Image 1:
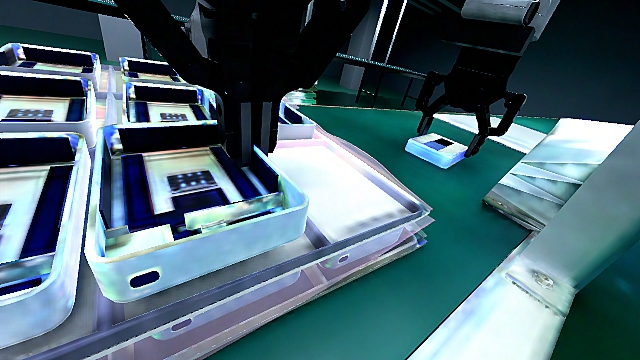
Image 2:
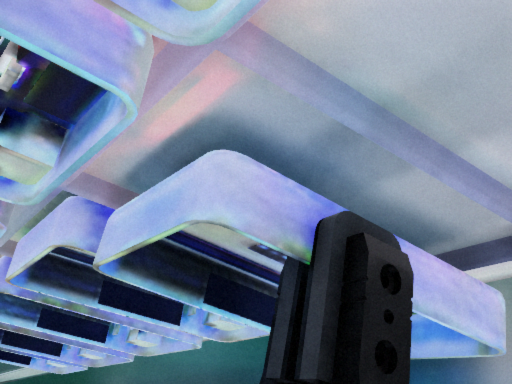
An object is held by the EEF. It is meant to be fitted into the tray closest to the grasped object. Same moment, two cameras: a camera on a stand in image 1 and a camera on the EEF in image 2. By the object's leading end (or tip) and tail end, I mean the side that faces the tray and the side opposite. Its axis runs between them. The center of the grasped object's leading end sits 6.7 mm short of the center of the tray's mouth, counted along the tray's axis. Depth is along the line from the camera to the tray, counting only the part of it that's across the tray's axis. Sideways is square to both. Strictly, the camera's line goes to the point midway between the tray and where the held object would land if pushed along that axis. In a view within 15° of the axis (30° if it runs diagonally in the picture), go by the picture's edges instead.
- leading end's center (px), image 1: (195, 191)
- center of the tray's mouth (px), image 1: (207, 192)
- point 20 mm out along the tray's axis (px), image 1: (206, 160)
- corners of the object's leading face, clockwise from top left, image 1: (109, 156), (228, 145), (307, 238), (108, 314)
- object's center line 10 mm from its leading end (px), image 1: (193, 174)
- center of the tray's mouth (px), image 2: (307, 217)
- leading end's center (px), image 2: (308, 252)
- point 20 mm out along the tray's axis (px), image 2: (302, 282)
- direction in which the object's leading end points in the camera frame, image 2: [0.18, -0.88, 0.44]
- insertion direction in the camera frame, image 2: [0.12, -0.88, 0.46]
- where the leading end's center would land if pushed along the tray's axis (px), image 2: (309, 231)
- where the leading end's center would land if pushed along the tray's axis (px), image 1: (195, 202)
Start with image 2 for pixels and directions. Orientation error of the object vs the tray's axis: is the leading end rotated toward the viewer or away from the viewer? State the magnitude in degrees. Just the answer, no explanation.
1° toward
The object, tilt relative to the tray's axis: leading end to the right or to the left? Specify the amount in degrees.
4° right
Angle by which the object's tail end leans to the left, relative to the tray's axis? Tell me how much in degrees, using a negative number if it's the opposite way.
+4
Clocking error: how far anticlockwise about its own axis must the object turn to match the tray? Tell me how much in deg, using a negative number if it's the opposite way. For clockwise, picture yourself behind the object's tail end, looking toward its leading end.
-1
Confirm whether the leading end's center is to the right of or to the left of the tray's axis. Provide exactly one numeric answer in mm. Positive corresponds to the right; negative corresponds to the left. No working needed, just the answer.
+1.0
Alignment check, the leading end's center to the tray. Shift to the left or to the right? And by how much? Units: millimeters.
1.0 mm left
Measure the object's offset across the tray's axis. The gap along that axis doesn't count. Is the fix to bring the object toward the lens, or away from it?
Toward the lens, 10.3 mm.
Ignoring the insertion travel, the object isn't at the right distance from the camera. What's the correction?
Bring it closer to the camera.
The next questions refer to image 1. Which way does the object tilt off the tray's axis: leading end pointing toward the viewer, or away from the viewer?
toward
